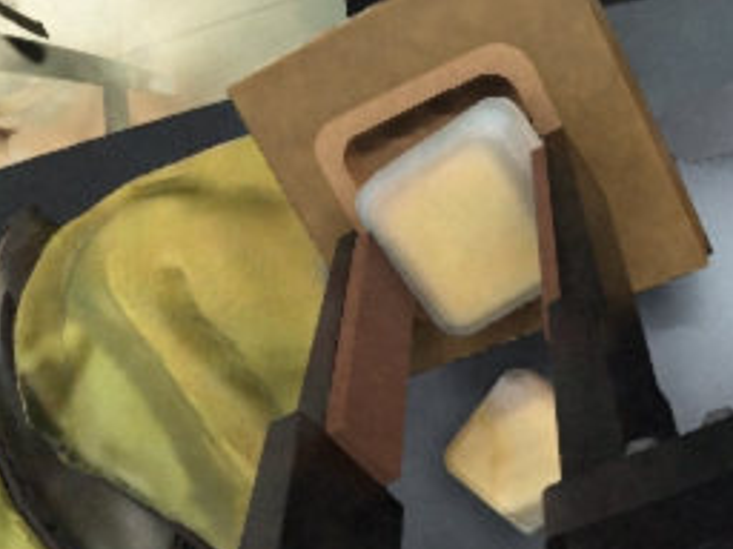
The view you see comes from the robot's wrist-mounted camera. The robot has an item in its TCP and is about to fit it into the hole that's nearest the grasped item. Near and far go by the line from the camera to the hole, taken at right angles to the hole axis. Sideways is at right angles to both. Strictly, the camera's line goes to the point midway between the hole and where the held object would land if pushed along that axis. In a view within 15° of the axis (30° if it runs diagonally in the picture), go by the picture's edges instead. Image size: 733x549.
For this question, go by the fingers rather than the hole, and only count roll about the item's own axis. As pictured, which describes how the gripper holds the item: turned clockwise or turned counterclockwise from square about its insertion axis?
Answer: It's held turned counterclockwise from square.
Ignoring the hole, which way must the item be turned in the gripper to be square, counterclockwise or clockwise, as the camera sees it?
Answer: It must be turned clockwise in the gripper.
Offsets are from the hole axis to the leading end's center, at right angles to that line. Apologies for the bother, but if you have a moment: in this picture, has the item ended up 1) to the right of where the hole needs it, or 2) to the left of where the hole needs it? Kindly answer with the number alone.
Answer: 1
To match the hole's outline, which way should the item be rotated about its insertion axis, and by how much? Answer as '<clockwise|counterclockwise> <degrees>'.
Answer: clockwise 9
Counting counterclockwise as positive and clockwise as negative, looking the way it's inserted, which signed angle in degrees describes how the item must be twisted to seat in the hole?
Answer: -9°
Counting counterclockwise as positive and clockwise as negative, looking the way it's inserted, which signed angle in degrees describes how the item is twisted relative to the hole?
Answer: 9°
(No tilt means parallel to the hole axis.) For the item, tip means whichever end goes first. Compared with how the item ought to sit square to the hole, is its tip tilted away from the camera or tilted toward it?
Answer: Away from the camera
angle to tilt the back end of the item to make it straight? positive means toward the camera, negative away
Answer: -4°
